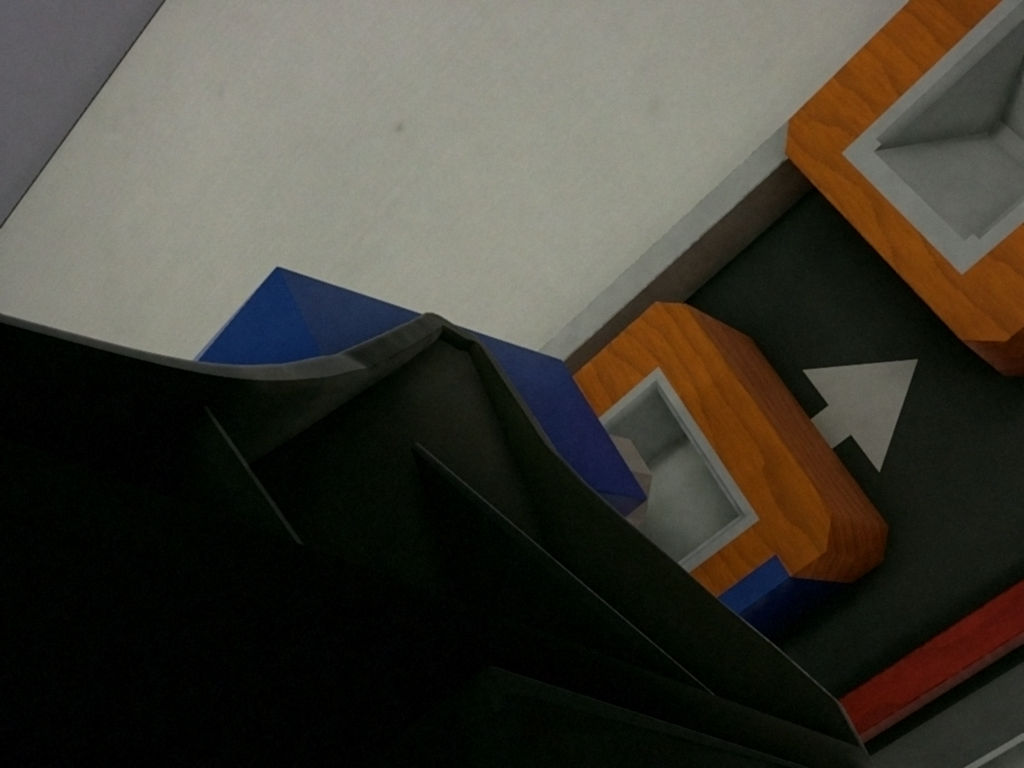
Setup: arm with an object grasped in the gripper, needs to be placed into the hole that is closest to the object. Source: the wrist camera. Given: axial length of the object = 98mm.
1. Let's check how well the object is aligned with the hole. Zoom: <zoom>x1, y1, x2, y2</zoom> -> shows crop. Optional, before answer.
<zoom>460, 360, 840, 740</zoom>
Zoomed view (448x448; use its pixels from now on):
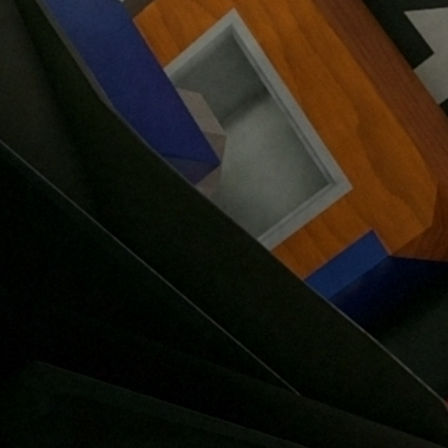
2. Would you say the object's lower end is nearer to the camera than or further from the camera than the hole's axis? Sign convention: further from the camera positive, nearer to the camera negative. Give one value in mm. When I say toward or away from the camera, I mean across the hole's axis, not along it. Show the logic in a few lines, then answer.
Leading end at (168,152), hole at (207,161)
Gap along the axis ≈ 16.5 mm
Pushed straight in, it lands at (219,162)
Its miss has a component of 12.5 px nearer to the camera
Scale that way ≈ 5.12 px/mm
Offset = 12.5 / 5.12 = 2.4 mm
Answer: -2.4
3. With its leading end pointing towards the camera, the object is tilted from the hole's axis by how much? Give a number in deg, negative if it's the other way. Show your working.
Leading end at (168,152)
10 mm back along its center line: (135,147)
If it were straight, that would be at (134,145)
The difference has a component of 1.2 px nearer to the camera
At about 5.44 px/mm, that's 1.2 / 5.44 = 0.2 mm
Its tail end leans asin(0.2 / 10) = 1° that way, so its leading end points further from the camera
Answer: -1
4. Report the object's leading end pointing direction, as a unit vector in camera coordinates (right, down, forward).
[0.58, 0.16, 0.80]
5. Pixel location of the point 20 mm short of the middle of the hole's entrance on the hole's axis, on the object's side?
(143,148)
